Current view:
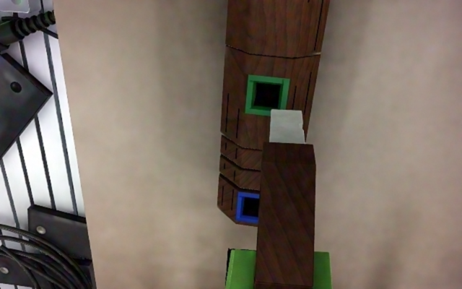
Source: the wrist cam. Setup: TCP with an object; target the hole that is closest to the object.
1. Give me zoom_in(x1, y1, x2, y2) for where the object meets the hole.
zoom_in(170, 0, 360, 190)
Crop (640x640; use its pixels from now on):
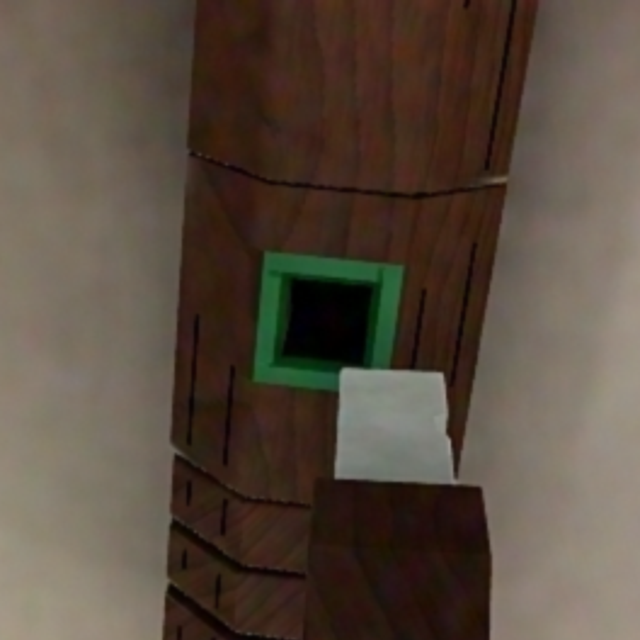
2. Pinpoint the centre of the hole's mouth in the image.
(326, 325)
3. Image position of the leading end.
(388, 402)
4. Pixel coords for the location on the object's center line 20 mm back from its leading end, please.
(390, 486)
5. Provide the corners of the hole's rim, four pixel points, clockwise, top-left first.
(284, 275), (378, 285), (366, 373), (276, 363)
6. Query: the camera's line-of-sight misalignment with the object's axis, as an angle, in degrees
27.0
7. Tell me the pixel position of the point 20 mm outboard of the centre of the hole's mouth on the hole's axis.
(319, 372)
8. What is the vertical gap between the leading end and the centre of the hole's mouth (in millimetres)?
41
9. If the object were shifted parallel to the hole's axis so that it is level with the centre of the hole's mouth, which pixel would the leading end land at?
(389, 297)
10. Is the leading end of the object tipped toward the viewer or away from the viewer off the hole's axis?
Toward
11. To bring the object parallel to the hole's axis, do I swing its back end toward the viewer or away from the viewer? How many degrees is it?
4.7° toward
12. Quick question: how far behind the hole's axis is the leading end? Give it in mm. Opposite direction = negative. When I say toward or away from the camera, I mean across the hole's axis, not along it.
-5
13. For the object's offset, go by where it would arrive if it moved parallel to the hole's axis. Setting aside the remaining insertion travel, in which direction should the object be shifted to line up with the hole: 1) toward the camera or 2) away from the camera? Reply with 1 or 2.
2
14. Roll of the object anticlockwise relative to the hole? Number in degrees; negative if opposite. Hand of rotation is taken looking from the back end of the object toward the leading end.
3.7
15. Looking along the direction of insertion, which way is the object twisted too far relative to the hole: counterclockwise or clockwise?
counterclockwise
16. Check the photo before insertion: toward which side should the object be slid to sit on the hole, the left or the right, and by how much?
The left, 9 mm
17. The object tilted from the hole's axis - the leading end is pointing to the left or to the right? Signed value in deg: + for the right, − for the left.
-1.1
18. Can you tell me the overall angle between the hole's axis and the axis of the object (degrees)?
4.8
